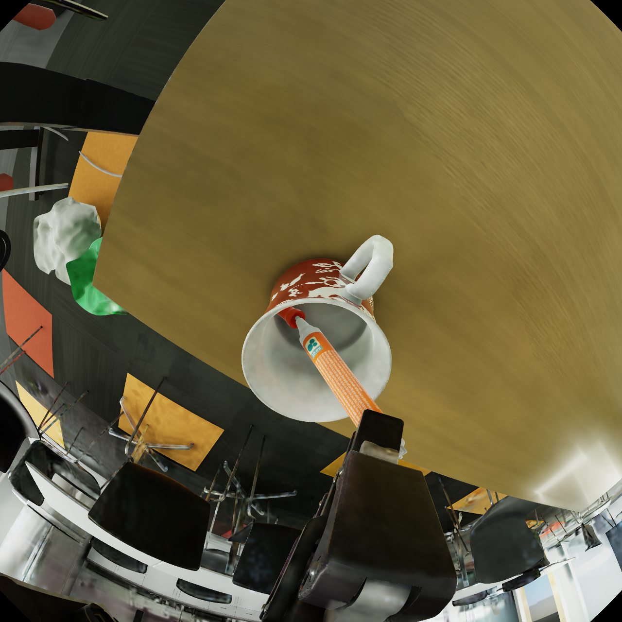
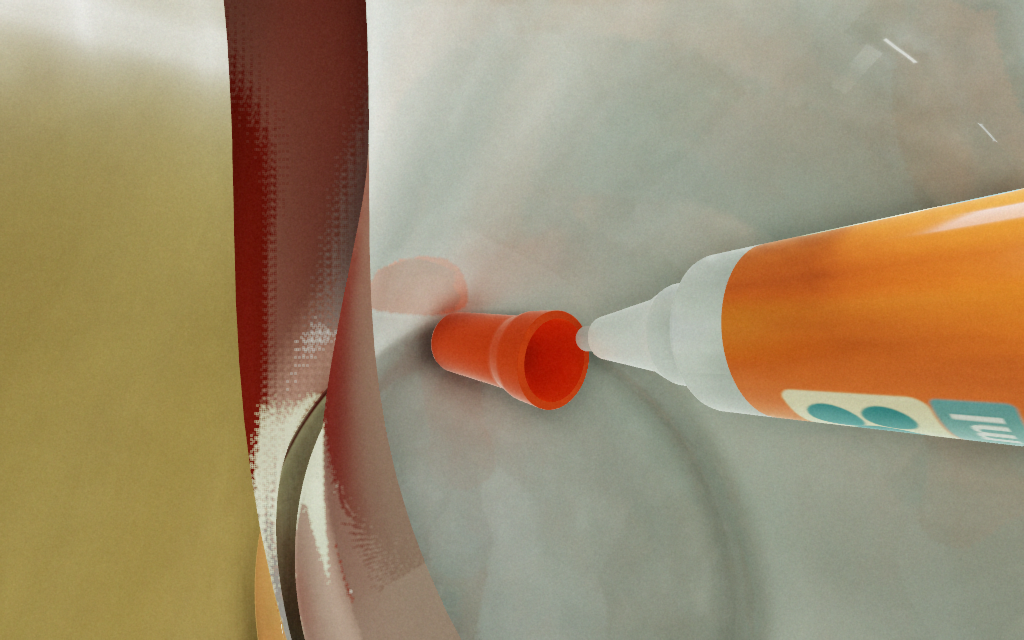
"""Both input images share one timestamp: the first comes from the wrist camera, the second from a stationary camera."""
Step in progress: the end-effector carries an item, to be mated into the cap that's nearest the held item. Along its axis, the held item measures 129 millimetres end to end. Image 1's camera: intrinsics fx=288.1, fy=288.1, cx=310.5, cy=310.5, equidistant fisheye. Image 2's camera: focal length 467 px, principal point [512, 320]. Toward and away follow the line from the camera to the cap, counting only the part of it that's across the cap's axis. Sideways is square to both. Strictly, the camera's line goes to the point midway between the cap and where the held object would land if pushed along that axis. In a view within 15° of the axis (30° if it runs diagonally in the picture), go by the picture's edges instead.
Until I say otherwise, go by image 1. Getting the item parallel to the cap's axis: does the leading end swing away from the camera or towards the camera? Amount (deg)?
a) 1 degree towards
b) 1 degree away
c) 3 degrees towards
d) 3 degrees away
c
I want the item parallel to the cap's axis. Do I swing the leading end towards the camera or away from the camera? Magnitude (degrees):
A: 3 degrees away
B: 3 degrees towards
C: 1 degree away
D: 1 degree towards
B
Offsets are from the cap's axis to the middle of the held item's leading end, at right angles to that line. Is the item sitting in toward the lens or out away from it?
in
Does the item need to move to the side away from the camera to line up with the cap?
Yes
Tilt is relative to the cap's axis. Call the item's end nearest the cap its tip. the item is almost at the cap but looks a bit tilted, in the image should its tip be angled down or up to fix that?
its tip should be angled down.
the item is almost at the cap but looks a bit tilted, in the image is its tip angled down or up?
its tip is angled up.
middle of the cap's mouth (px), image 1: [297, 319]
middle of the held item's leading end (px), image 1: [296, 317]
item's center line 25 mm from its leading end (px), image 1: [310, 336]
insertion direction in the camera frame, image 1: [-0.59, -0.38, 0.71]
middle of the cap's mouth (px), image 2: [555, 360]
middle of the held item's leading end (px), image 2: [582, 338]
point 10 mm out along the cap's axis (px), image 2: [607, 370]
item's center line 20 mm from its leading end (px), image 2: [689, 333]
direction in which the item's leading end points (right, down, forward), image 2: [-0.48, 0.06, 0.87]
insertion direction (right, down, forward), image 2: [-0.63, -0.07, 0.77]
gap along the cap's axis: 0.26 cm
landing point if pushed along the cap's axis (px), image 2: [570, 337]
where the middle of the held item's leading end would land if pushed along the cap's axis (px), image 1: [295, 316]
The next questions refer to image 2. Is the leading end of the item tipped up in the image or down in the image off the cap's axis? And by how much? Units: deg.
6 degrees down
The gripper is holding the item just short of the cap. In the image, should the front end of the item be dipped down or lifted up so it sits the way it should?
up
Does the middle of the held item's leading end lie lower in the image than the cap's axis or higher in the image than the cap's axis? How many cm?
0.39 cm higher
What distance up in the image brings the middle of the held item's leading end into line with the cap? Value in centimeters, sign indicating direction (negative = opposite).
-0.39
